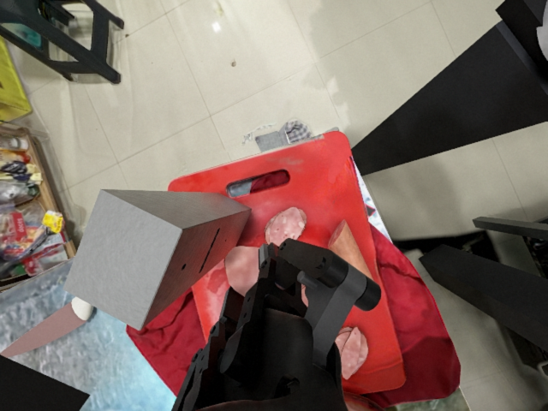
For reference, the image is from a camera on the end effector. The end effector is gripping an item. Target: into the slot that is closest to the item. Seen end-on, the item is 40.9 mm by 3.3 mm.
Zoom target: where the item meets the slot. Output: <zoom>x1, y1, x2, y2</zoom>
<zoom>170, 180, 280, 290</zoom>
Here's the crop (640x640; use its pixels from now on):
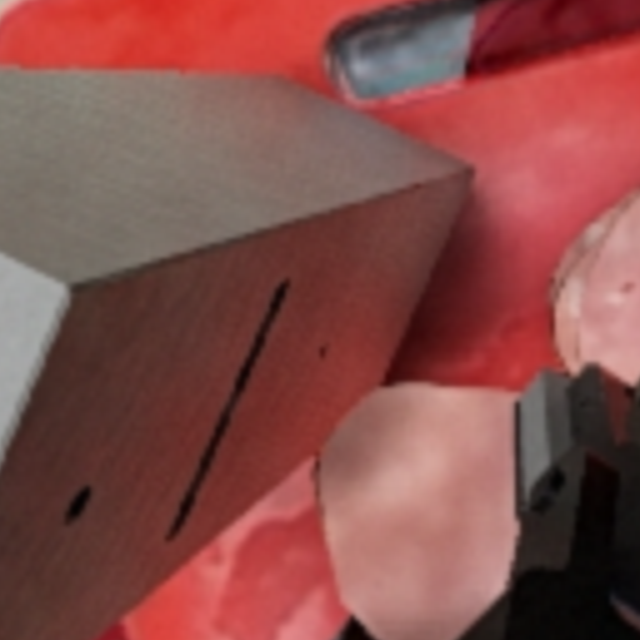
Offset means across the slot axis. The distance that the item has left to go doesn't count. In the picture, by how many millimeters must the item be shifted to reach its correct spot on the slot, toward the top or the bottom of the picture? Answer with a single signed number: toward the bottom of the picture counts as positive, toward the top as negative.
+5 mm
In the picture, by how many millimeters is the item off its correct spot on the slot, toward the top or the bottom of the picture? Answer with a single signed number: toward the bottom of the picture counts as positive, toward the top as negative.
-5 mm
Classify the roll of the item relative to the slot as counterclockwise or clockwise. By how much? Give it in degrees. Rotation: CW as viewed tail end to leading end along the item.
clockwise, 18°
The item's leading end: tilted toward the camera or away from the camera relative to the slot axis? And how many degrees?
away, 1°
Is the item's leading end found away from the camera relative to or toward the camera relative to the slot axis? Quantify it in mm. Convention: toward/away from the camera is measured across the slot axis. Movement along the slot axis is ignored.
Unclear from this view: somewhere between 4 mm toward and 8 mm away. A closer look or another angle would help.
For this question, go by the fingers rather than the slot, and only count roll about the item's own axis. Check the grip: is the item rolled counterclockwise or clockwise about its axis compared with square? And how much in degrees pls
clockwise, 18°
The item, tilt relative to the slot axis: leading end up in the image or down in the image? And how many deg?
up, 10°
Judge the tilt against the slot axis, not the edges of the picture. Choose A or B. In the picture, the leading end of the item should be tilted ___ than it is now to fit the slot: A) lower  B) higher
A
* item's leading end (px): [337, 424]
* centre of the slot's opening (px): [228, 411]
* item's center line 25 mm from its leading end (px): [473, 526]
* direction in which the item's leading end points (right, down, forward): [-0.82, -0.56, 0.15]
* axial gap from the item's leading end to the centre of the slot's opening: 15 mm
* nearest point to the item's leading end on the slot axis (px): [319, 456]
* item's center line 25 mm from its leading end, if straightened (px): [490, 499]
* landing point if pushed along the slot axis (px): [246, 380]
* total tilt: 10°
